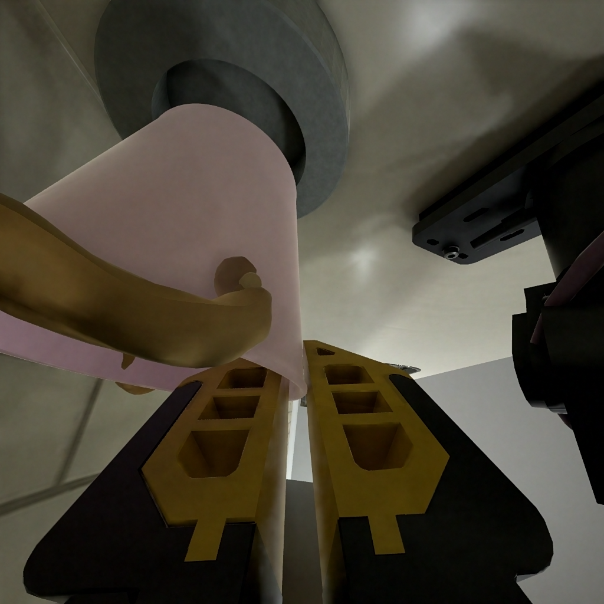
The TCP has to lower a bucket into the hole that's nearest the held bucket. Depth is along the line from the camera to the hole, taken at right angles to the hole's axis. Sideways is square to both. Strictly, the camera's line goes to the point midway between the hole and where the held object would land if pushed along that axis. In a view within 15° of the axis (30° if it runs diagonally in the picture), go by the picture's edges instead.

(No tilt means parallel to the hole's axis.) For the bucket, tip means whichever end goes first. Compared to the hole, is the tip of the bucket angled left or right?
Right.

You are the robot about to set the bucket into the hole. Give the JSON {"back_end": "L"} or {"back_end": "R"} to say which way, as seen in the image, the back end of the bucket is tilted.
{"back_end": "L"}

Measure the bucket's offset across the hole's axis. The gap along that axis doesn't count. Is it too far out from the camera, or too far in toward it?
Too far in toward the camera, 2 mm.

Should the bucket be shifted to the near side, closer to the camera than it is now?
No

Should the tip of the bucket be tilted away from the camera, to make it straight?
No

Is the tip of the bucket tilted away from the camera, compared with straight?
Yes

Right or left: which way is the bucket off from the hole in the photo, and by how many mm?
Right, 1 mm

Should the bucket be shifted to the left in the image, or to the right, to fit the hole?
It should be shifted to the left.
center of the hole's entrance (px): [233, 151]
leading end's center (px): [226, 186]
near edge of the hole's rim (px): [254, 74]
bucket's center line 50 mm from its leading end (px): [192, 267]
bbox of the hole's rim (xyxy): [151, 58, 305, 204]
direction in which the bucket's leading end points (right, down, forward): [0.13, -0.87, 0.48]
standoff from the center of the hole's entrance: 25 mm
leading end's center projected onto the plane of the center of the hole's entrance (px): [236, 150]
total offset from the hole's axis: 2 mm
